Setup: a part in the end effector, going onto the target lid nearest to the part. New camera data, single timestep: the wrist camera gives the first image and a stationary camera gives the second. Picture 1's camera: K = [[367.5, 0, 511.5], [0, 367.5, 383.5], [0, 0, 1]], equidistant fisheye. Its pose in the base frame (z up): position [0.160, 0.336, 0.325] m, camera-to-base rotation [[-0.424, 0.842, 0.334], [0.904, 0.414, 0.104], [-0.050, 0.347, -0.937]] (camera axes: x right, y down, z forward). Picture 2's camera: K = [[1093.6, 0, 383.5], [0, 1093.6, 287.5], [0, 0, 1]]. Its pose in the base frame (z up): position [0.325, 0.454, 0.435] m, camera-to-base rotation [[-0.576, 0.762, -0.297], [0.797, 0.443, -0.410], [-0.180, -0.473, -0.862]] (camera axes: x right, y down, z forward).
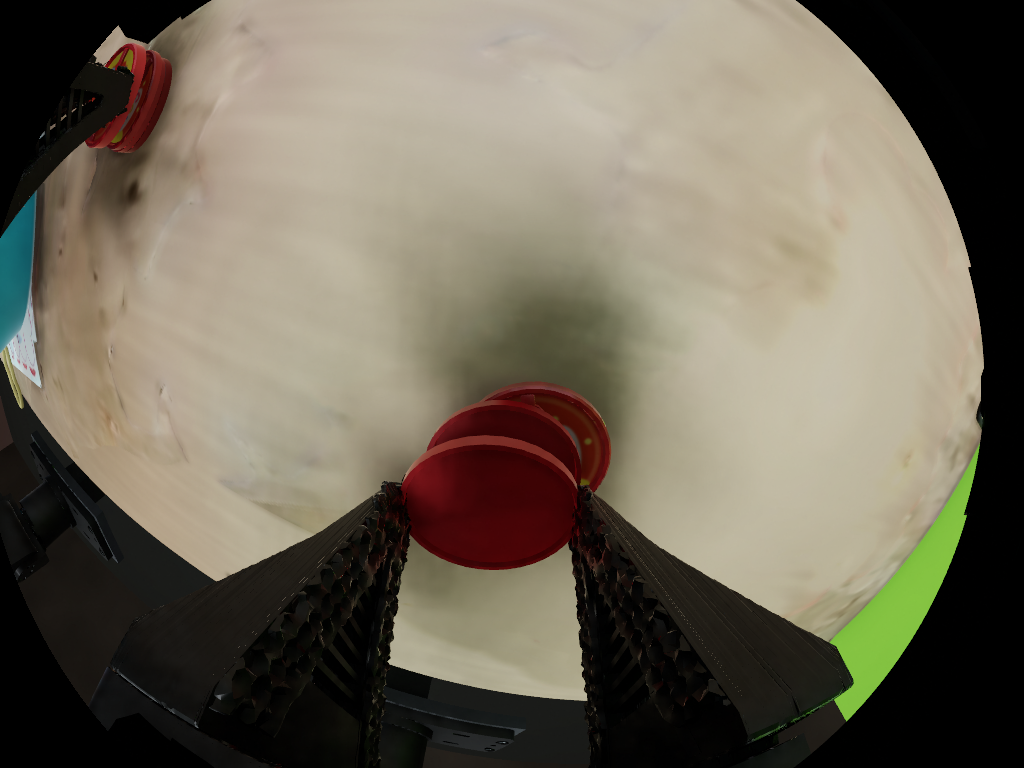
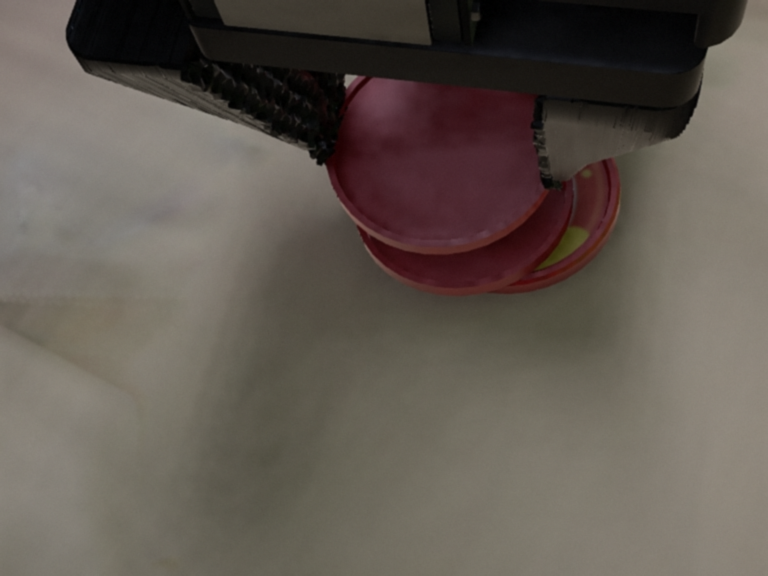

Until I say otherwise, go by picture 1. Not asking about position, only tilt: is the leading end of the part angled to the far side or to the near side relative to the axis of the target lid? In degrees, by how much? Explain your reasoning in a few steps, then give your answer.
Leading end at (489, 507)
10 mm back along its center line: (488, 534)
If it were straight, that would be at (485, 531)
The difference has a component of 2.7 px to the far side
At about 2.72 px/mm, that's 2.7 / 2.72 = 1.0 mm
Its back end leans asin(1.0 / 10) = 6° that way, so its leading end points to the near side
Answer: 6 degrees to the near side
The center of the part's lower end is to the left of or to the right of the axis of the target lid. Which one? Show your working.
Leading end at (489, 507), target lid at (501, 477)
Gap along the axis ≈ 15.3 mm
Pushed straight on, it lands at (494, 476)
Its miss has a component of 7.1 px left
Scale that way ≈ 3.19 px/mm
Offset = 7.1 / 3.19 = 2.2 mm
Answer: Left
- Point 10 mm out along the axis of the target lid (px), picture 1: (499, 497)
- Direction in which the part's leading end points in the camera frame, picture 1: [-0.01, -0.45, 0.90]
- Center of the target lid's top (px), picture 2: (461, 190)
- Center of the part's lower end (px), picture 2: (442, 149)
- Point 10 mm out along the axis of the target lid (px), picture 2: (455, 165)
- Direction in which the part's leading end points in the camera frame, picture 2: [0.15, 0.37, 0.92]
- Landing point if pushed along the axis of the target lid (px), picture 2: (451, 188)
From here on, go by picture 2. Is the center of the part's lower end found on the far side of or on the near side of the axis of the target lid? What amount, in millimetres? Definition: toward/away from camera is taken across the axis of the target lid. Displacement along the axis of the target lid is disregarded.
1.1 mm to the far side
